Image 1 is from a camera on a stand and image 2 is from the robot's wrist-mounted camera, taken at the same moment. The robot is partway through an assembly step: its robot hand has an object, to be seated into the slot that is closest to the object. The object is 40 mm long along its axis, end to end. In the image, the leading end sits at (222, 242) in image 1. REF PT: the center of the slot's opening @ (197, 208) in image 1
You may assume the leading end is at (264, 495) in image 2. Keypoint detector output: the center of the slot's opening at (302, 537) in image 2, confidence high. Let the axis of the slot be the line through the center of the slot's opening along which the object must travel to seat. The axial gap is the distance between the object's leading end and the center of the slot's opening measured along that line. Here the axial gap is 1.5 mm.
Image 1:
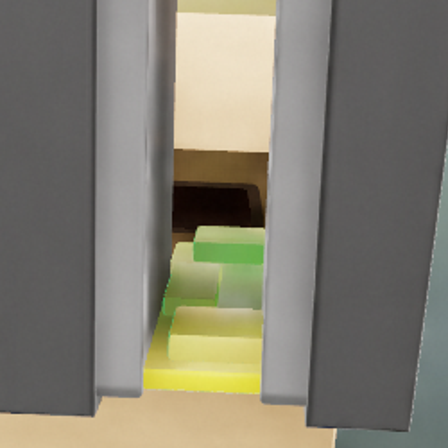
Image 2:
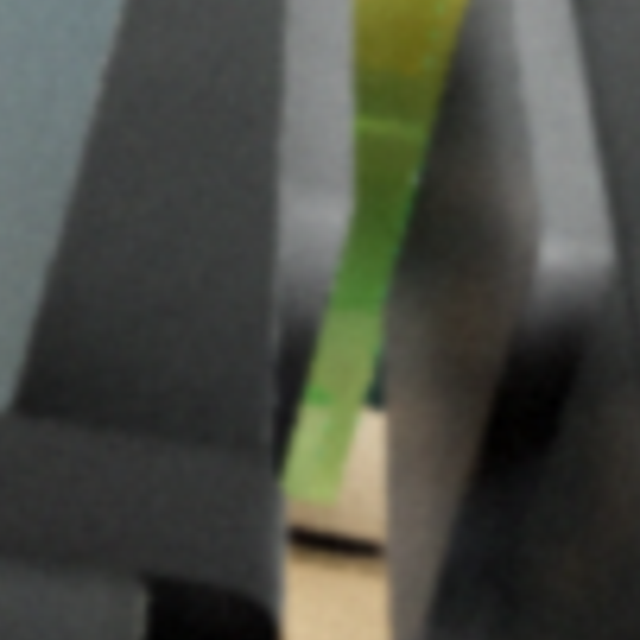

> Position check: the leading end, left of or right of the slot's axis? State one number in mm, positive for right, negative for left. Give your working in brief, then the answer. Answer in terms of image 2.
Leading end at (264, 495), slot at (302, 537)
Gap along the axis ≈ 1.5 mm
Pushed straight in, it lands at (259, 519)
Its miss has a component of 46.2 px left
Scale that way ≈ 16.59 px/mm
Offset = 46.2 / 16.59 = 2.8 mm
Final answer: -2.8
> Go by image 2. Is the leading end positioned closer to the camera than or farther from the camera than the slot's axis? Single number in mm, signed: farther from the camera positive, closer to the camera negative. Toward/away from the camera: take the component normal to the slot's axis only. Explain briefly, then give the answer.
Image 2: leading end at (264, 495), slot at (302, 537)
Image 1: leading end at (222, 242), slot at (197, 208)
Let g be the gap along the axis, d the offset away from image 2's camera, and s the offset to the right in image 2
s ≈ -2.8 mm
In image 2 it looks 2.0 mm out along the axis: 0.98 g + 0.22 d = 2.0
In image 1 it looks 2.9 mm out along the axis: 0.58 g + 0.81 d - 0.02 s = 2.9
Solving: g = 1.5 mm, d = 2.4 mm
Final answer: +2.4
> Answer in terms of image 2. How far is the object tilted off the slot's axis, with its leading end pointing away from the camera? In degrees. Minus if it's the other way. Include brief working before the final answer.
If it were straight, the object would be seen about 78° from end-on
It's seen about 53° from end-on
Its back end leans 78 - 53 = 25° closer to the camera, so its leading end points farther from the camera
Final answer: +25
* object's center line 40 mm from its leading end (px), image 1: (201, 369)
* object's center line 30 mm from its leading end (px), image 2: (376, 67)
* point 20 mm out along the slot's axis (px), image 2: (371, 211)
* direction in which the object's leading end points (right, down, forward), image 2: [-0.19, 0.84, 0.51]
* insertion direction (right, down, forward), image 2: [-0.20, 0.98, 0.09]
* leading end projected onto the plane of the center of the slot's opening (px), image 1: (223, 232)
